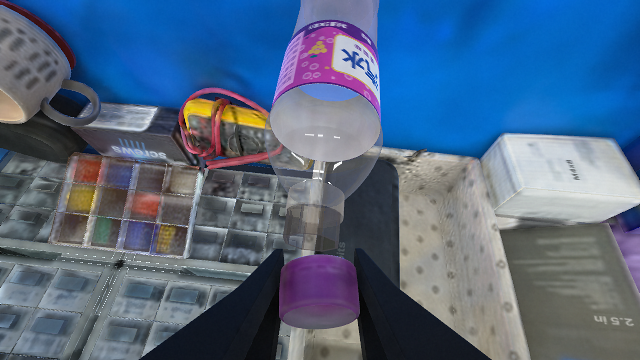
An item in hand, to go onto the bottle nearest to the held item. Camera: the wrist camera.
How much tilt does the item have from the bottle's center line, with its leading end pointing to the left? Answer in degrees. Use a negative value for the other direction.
+7

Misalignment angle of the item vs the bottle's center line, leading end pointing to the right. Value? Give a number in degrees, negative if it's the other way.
-7

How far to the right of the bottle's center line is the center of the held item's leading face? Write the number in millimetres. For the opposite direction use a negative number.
+4.3

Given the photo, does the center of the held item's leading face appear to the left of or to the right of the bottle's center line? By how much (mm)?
4.3 mm right

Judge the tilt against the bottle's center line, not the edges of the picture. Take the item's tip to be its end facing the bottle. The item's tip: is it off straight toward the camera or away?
Away, by 13°.

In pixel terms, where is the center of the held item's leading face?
[318, 272]

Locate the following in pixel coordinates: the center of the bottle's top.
[311, 242]

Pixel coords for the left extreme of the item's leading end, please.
[280, 272]

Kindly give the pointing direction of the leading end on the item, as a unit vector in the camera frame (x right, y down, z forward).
[-0.03, -0.72, 0.69]

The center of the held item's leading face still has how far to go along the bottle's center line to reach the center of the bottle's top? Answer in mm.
11.9 mm

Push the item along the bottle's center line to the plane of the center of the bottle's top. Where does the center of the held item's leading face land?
[321, 243]

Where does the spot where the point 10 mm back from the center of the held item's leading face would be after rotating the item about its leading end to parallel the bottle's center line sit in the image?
[315, 299]
